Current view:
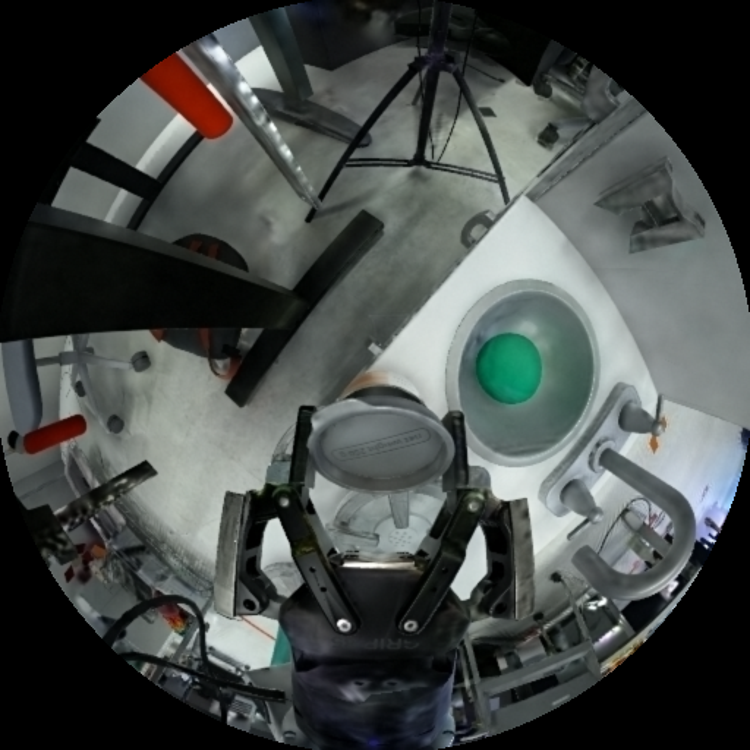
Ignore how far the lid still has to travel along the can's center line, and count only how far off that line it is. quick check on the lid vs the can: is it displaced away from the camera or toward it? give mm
toward the camera, 8.4 mm
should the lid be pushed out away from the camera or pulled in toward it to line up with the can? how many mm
pushed out away from the camera, 8.4 mm
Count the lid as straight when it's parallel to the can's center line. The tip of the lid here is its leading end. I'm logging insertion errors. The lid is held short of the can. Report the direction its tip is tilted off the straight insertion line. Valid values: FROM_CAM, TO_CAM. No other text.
TO_CAM
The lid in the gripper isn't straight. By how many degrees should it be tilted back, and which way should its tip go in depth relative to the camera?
28°, tip away from the camera
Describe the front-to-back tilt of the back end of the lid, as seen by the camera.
Leaning away from the camera
